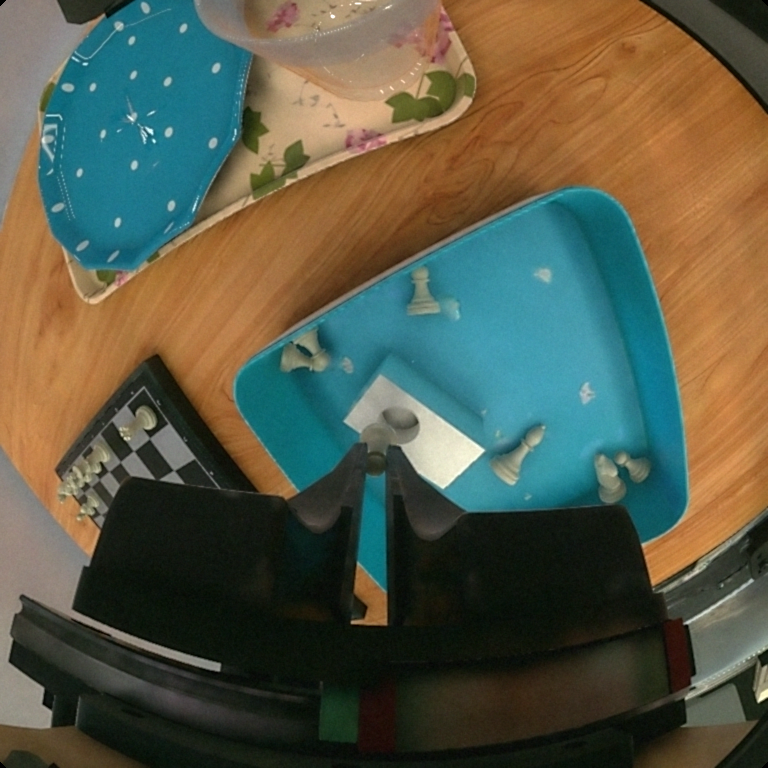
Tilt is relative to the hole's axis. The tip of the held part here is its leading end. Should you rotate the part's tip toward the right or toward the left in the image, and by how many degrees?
Toward the right, 7°

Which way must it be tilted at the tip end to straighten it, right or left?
right

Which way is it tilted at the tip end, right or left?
left

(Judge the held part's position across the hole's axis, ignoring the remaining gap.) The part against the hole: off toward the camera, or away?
toward the camera

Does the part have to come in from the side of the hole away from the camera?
No

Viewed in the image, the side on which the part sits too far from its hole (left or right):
Left

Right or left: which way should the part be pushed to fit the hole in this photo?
It should be pushed to the right.

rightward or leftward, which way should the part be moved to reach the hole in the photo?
rightward
